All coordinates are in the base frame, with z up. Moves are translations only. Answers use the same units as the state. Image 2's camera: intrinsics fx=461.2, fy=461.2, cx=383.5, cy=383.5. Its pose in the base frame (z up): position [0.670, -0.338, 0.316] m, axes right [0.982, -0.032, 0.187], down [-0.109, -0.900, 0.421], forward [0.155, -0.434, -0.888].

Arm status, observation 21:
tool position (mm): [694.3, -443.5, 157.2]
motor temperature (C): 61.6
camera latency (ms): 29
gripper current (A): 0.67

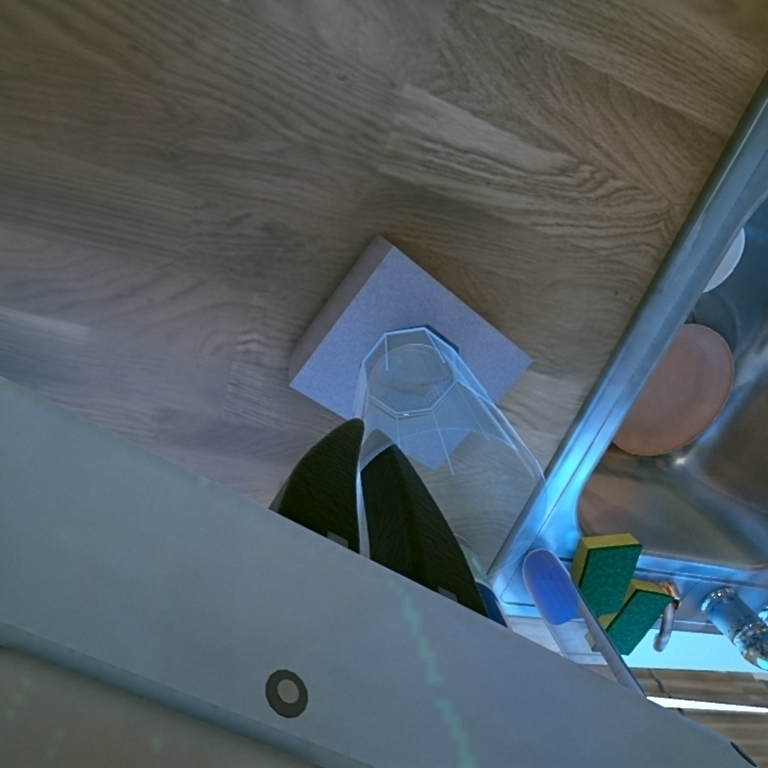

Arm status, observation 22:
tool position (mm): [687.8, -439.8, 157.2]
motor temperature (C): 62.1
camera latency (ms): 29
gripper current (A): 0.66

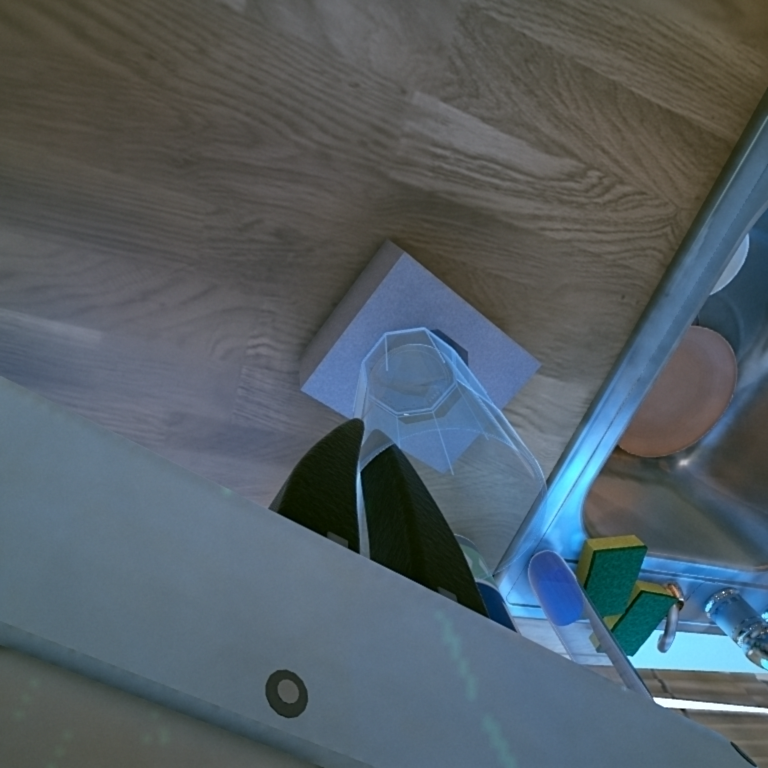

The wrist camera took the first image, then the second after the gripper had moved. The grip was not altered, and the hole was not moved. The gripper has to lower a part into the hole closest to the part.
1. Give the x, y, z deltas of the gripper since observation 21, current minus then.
[-6.5, 3.7, 0.0]
